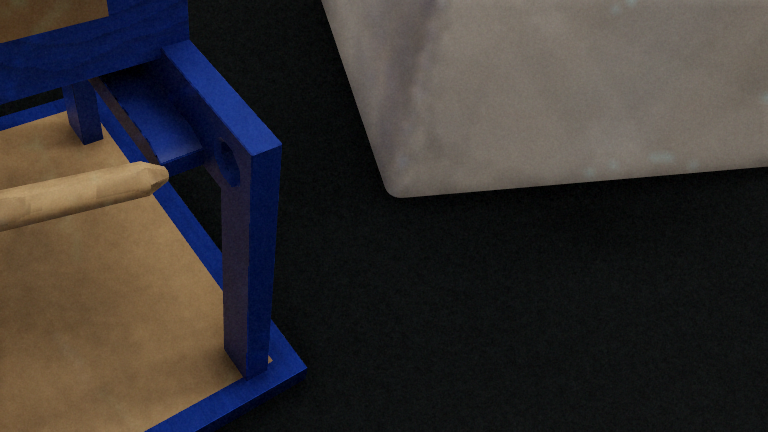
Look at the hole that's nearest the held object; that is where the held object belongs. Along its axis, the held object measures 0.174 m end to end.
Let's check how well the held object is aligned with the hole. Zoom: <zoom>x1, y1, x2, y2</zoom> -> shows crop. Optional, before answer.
<zoom>50, 60, 280, 290</zoom>
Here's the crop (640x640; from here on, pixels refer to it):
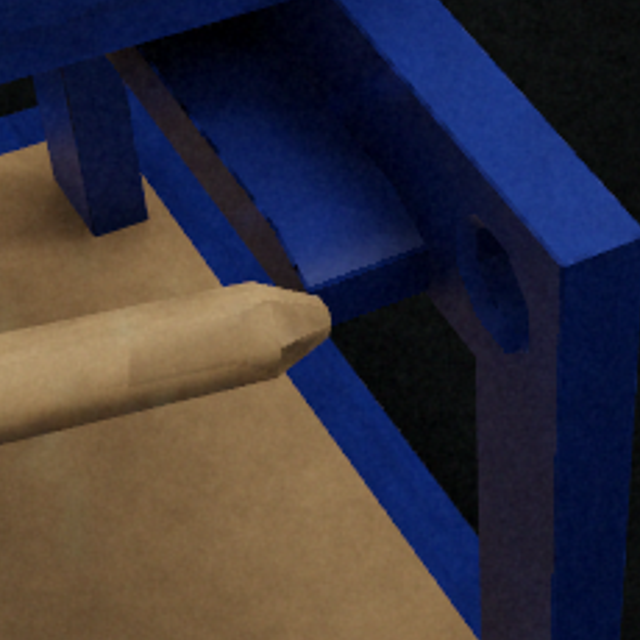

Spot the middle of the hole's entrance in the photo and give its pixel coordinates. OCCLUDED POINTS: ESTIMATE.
(492, 284)

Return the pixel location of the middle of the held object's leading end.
(323, 316)

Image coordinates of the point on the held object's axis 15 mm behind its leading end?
(148, 356)

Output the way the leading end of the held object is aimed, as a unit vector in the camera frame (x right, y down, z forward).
[0.73, -0.24, 0.64]

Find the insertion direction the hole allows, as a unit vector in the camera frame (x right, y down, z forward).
[0.79, -0.38, 0.49]

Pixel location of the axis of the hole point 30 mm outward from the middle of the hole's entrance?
(141, 421)

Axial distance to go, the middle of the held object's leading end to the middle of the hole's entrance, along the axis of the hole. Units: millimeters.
12.1 mm

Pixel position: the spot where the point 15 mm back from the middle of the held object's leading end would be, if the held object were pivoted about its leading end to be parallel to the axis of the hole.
(147, 383)

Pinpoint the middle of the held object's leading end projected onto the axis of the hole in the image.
(358, 337)

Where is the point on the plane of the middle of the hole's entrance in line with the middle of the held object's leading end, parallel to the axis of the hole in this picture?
(453, 266)

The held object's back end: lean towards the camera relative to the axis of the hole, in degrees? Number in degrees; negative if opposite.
+10

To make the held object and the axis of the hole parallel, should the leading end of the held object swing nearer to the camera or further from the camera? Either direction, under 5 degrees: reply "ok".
nearer

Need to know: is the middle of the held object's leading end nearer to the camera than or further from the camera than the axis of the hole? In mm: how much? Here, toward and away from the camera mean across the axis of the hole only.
7.2 mm further

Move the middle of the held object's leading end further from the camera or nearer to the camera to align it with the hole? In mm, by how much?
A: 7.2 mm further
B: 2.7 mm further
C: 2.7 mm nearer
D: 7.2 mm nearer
D

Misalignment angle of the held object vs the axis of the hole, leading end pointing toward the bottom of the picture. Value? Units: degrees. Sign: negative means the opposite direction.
+8

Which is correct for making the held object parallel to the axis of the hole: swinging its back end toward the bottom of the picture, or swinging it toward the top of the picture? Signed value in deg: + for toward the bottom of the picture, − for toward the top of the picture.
+8

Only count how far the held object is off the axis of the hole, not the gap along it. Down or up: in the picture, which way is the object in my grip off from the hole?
up

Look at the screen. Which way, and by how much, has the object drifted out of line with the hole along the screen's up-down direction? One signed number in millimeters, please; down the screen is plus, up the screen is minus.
-2.5 mm
